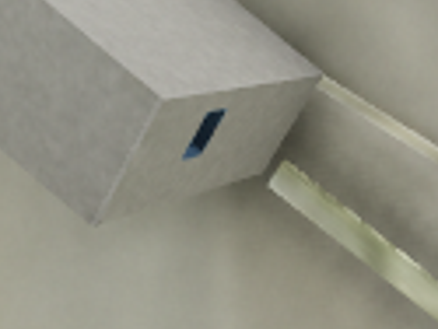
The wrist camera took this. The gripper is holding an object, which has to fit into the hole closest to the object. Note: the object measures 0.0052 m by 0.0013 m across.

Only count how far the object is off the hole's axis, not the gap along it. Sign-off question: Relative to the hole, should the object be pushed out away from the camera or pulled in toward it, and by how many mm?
In toward the camera, 8.6 mm
